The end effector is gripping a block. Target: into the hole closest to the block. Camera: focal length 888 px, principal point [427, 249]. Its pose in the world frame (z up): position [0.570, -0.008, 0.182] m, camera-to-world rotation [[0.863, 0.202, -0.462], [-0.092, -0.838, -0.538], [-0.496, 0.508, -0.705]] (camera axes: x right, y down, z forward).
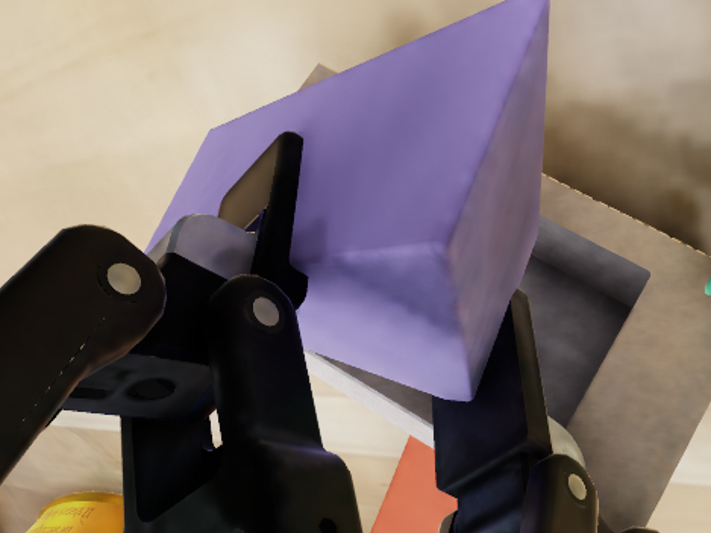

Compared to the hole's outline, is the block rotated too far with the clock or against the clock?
against
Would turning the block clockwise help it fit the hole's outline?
Yes.
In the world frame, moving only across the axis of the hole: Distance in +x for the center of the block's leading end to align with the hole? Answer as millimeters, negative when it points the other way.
19.0
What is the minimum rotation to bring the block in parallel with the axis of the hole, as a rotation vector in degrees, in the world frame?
[1, 0, 0]
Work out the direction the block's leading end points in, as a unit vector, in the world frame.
[-0.26, -0.83, -0.49]
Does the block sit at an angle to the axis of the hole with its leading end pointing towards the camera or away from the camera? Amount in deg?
towards, 1°
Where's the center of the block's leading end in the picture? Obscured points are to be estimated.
[332, 259]
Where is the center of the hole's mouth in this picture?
[449, 264]
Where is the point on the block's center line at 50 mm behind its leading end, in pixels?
[268, 132]
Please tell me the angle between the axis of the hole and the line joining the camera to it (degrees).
22°
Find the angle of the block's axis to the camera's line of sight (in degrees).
25°
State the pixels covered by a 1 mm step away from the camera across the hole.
4.3
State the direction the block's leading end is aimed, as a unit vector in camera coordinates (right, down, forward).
[0.09, 0.39, 0.92]
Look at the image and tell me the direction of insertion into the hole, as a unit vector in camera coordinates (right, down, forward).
[0.09, 0.38, 0.92]
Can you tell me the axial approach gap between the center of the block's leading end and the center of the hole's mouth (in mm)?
13.7 mm
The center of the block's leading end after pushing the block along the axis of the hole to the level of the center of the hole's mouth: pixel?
[344, 283]
